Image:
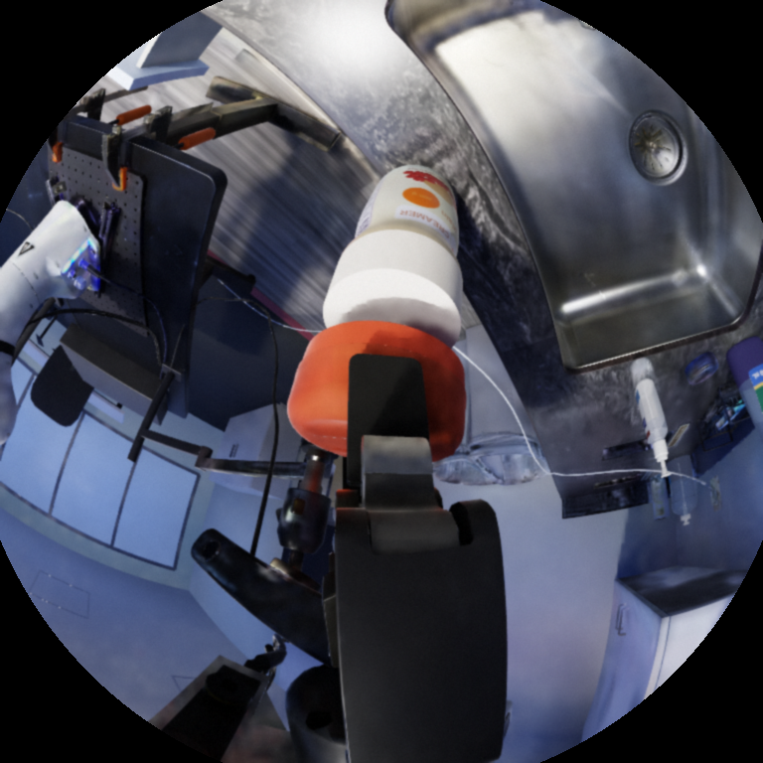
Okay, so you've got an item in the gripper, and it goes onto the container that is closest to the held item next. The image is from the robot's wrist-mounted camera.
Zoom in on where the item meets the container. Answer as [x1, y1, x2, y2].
[300, 210, 530, 440]
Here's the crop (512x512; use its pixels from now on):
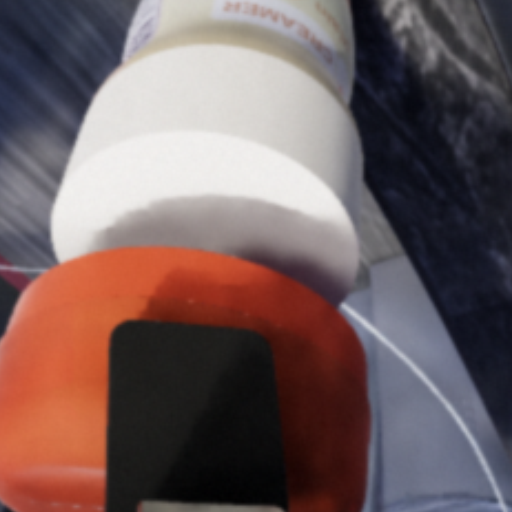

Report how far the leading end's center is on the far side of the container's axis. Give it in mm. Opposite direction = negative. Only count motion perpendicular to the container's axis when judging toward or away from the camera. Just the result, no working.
9

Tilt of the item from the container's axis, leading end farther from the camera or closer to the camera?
closer

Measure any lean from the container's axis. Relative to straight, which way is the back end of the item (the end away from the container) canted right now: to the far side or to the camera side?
Far side
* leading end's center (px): (186, 364)
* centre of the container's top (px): (201, 259)
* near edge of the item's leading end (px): (208, 248)
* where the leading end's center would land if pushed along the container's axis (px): (200, 288)
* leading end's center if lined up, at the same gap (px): (187, 336)
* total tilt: 3.7°
